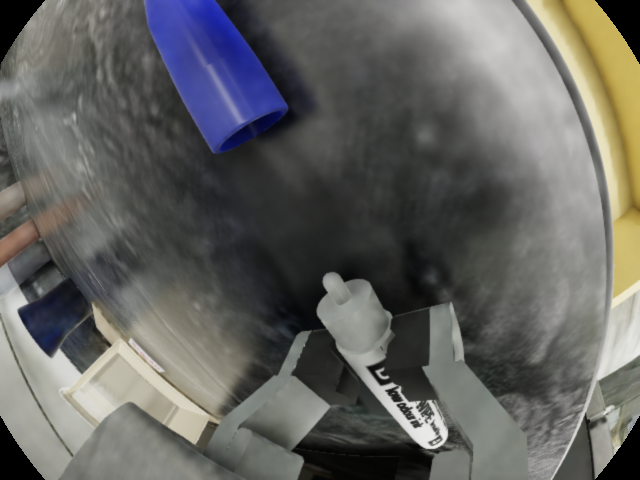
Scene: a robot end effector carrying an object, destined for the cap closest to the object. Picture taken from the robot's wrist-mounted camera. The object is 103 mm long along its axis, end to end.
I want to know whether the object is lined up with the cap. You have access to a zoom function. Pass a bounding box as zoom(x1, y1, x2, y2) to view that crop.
zoom(130, 90, 460, 420)
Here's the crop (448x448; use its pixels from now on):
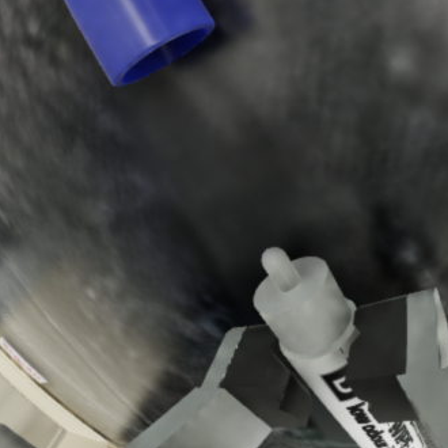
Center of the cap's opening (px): (164, 55)
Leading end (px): (268, 249)
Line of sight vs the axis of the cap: 79.1°
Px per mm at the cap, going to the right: 6.7
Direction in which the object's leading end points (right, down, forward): [-0.50, -0.82, -0.29]
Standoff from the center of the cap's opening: 33.6 mm
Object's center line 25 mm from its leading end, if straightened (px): (329, 346)
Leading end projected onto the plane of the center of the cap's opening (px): (149, 58)
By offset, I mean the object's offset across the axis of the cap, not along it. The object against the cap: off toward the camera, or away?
toward the camera
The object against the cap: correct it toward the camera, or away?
away
